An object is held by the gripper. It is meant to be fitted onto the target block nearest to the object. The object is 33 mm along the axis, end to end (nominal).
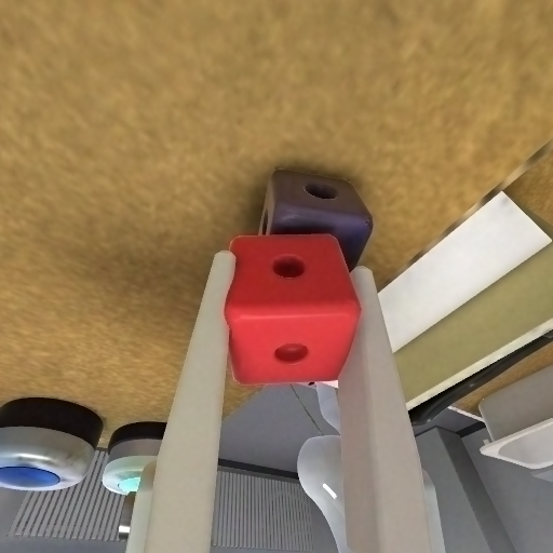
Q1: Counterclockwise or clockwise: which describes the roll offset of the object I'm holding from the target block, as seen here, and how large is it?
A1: Counterclockwise, 11°.
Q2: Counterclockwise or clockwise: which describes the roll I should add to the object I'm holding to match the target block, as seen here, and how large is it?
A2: Clockwise, 11°.
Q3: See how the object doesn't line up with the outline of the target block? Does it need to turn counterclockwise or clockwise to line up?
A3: clockwise
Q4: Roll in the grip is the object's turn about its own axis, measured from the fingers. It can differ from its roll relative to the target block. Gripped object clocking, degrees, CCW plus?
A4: +9°
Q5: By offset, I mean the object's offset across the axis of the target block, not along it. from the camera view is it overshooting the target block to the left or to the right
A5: to the left
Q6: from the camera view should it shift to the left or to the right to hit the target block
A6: to the right
